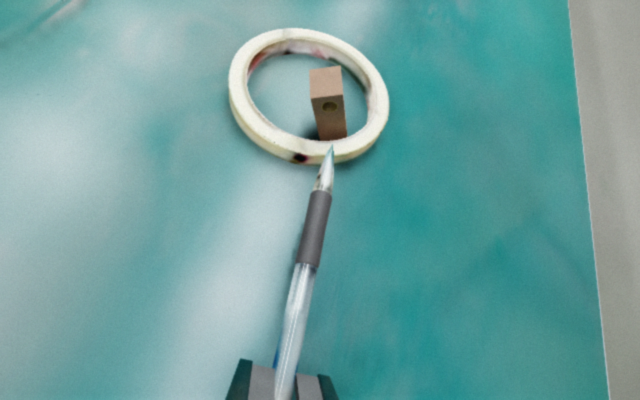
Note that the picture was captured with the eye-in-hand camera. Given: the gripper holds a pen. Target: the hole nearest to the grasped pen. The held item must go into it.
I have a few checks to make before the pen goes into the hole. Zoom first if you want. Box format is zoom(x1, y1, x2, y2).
zoom(250, 70, 400, 220)
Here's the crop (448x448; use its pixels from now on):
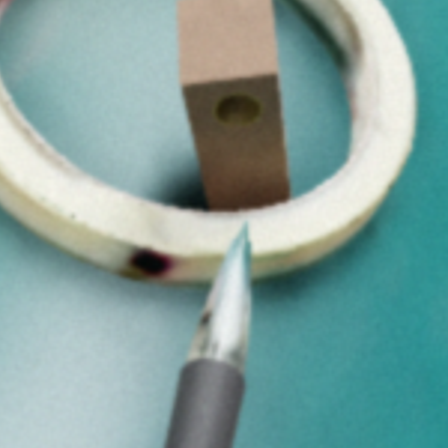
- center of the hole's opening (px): (237, 110)
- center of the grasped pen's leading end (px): (246, 221)
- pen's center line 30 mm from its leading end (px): (208, 397)
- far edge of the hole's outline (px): (238, 125)
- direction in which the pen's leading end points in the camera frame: [0.19, -0.89, 0.42]
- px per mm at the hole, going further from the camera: 4.1
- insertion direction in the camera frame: [-0.04, -0.91, 0.42]
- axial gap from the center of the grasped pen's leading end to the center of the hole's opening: 24 mm
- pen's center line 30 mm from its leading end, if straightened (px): (257, 401)
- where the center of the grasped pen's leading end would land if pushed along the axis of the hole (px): (237, 99)
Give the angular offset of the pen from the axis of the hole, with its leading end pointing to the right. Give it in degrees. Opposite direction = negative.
13
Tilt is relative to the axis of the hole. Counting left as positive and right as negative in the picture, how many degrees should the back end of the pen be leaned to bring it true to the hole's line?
-13°
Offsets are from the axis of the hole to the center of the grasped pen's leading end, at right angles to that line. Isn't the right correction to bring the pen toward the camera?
No
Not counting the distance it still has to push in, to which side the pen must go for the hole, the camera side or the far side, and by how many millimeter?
To the far side, 3 mm.
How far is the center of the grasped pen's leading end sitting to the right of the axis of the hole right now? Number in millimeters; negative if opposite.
0
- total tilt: 13°
